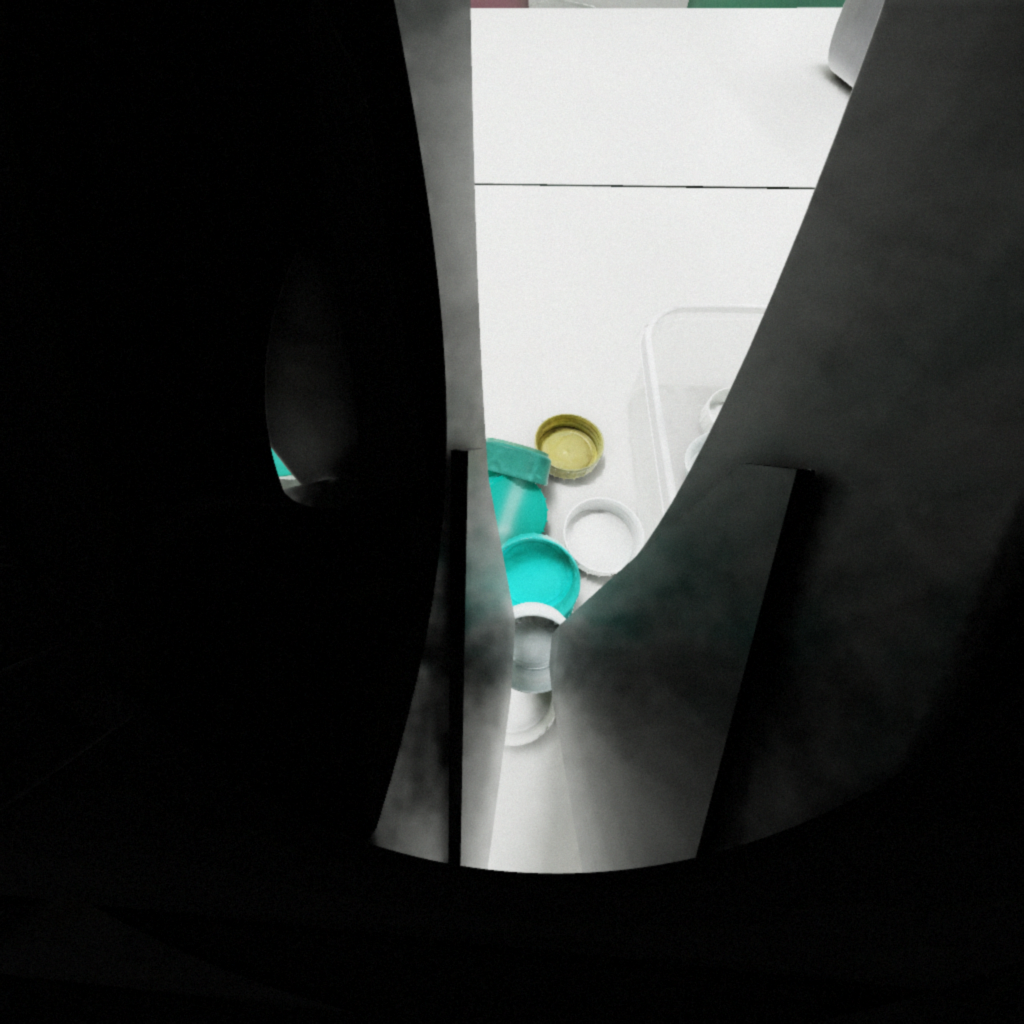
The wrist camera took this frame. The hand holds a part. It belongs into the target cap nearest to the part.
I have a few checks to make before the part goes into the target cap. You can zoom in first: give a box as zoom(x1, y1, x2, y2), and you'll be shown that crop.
zoom(380, 440, 630, 690)
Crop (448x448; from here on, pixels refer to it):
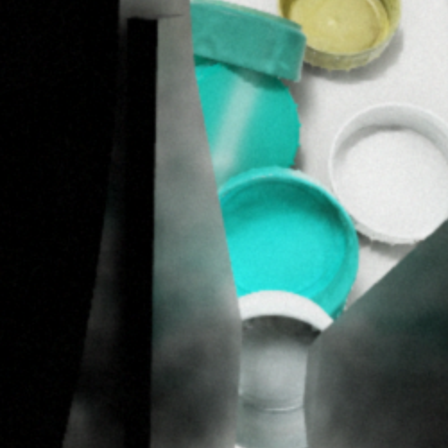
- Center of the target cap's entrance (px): [273, 258]
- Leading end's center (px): [273, 350]
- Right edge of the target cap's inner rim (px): [356, 259]
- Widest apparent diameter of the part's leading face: 139 px
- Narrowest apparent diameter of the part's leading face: 124 px
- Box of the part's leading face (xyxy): [205, 287, 343, 411]
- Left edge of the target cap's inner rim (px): [190, 256]
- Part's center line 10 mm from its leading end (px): [273, 384]
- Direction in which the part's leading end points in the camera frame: [0.07, -0.21, 0.98]
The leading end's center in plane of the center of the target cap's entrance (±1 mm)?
No
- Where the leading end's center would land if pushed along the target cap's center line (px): [273, 277]
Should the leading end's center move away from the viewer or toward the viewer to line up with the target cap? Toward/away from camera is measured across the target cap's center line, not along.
Toward
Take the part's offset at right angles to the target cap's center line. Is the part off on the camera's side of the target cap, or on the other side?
the other side
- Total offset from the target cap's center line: 5.0 mm
